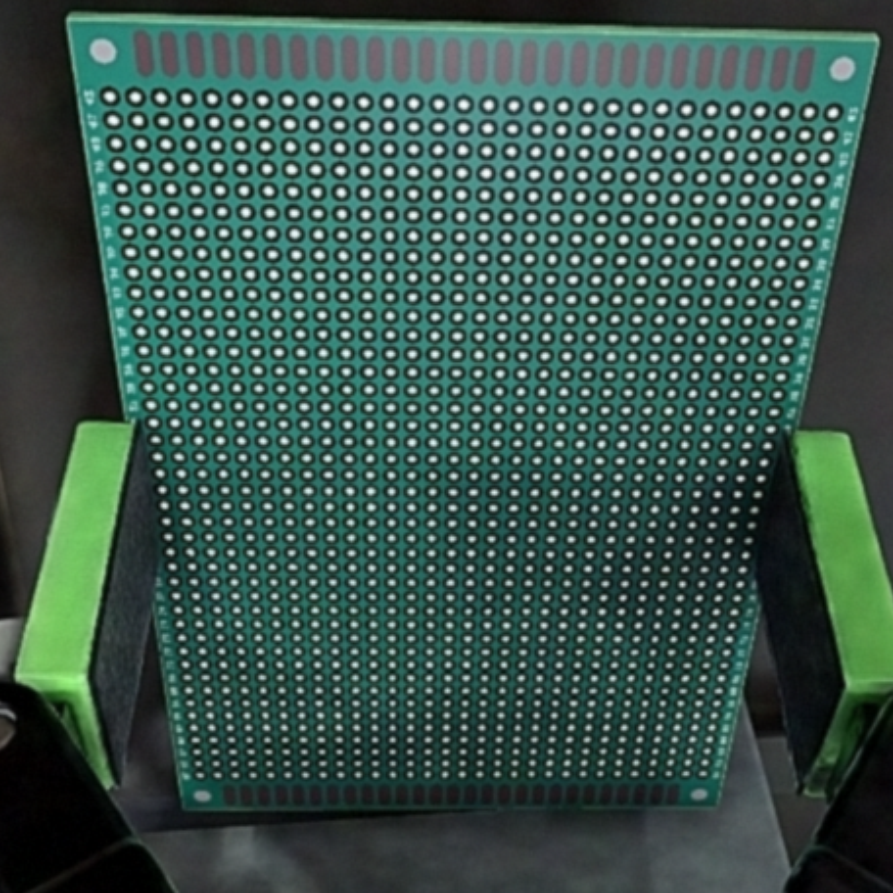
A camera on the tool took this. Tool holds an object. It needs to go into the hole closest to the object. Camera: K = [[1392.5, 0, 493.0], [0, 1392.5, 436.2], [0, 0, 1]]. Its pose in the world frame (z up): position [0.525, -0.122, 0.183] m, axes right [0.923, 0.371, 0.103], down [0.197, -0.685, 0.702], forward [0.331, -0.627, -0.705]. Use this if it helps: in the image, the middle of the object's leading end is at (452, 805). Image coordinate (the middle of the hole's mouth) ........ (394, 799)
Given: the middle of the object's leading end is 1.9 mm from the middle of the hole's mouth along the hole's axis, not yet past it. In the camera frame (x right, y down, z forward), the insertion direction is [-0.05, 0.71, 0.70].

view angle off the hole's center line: 31 degrees
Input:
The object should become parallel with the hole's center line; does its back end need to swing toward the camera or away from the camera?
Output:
toward
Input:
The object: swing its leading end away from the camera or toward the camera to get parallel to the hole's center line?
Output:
away
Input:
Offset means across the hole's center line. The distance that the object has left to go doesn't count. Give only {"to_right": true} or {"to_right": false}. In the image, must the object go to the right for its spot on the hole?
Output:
{"to_right": false}
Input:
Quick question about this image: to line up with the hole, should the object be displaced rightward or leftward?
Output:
It should be displaced leftward.
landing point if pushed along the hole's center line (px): (452, 811)
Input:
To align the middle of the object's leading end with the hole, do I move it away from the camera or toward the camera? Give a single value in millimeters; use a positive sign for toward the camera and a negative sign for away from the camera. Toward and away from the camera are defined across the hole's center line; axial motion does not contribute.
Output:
-2
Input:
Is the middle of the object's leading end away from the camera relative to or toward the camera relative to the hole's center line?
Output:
toward
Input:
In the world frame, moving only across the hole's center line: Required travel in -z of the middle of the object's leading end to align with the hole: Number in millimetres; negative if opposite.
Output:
+3
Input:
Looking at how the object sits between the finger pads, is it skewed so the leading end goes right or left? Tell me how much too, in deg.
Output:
0 degrees
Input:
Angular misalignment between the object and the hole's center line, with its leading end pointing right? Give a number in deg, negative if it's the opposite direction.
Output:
0
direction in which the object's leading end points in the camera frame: [-0.04, 0.80, 0.60]
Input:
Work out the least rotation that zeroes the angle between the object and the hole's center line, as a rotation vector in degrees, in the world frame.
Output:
[7, 3, 0]
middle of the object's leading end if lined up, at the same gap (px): (394, 792)
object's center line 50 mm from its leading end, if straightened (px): (463, 595)
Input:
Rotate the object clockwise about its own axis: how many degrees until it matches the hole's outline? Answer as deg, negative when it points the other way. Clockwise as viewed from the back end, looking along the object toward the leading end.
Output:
-4
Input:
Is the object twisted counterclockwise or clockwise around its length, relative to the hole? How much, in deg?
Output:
clockwise, 4 degrees
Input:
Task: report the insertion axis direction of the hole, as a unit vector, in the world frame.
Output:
[0.33, -0.94, 0.00]
